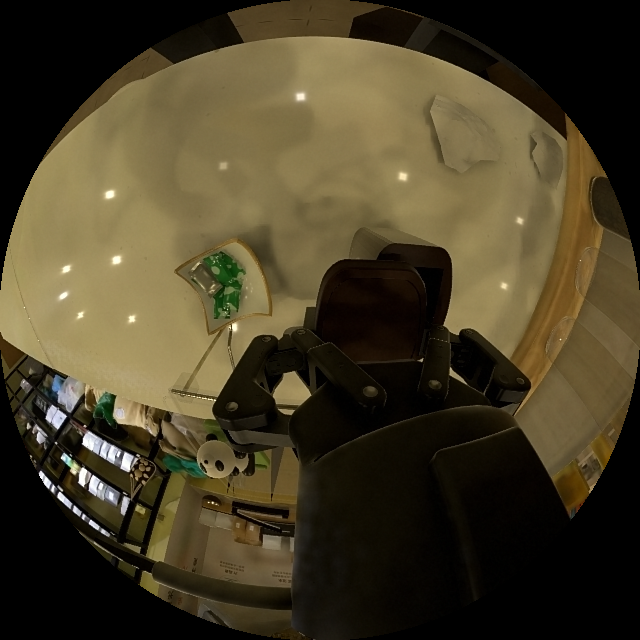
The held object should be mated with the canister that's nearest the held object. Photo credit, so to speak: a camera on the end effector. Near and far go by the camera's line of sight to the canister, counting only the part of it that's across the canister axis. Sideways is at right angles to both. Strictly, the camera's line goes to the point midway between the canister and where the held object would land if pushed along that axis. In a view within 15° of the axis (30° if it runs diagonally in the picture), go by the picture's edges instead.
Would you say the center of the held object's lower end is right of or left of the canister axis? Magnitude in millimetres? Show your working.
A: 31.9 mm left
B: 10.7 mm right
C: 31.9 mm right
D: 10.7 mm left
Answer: Leading end at (368, 333), canister at (409, 310)
Gap along the axis ≈ 8.9 mm
Pushed straight on, it lands at (365, 326)
Its miss has a component of 45.9 px left
Scale that way ≈ 1.44 px/mm
Offset = 45.9 / 1.44 = 31.9 mm
Answer: A
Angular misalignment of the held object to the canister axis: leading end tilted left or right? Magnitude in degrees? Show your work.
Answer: Leading end at (368, 333)
10 mm back along its center line: (370, 341)
If it were straight, that would be at (370, 341)
The difference has a component of 0.2 px left
At about 1.6 px/mm, that's 0.2 / 1.6 = 0.1 mm
Its tail end leans asin(0.1 / 10) = 1° that way, so its leading end points right
Answer: Right, 1°
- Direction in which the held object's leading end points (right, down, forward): [0.01, -0.49, 0.87]
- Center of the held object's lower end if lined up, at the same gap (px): (413, 317)
